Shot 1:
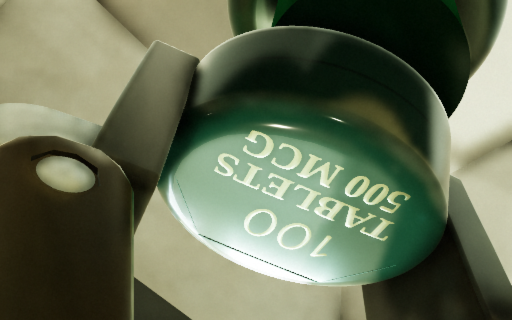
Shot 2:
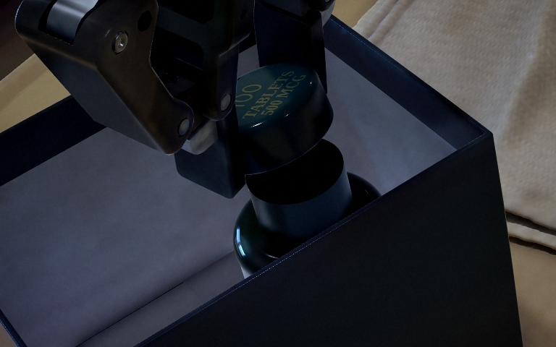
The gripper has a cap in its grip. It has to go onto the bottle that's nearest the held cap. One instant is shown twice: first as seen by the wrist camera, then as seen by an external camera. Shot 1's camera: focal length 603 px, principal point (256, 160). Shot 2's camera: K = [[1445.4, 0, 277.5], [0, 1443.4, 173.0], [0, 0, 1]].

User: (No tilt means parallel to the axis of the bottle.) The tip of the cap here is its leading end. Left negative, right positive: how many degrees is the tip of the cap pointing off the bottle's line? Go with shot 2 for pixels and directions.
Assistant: 9°
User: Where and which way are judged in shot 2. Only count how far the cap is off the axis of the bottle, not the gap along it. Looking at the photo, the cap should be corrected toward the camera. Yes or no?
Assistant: Yes
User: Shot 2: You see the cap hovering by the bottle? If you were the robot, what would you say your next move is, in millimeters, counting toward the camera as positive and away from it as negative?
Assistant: +8.5 mm
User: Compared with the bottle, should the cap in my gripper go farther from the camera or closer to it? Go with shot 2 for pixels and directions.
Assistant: It should go closer to the camera.
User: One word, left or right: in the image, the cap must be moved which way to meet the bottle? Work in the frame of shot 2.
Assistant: right
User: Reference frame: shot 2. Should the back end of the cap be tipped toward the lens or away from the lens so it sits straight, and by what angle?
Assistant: Toward the lens, 12°
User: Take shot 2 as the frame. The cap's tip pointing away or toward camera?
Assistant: toward
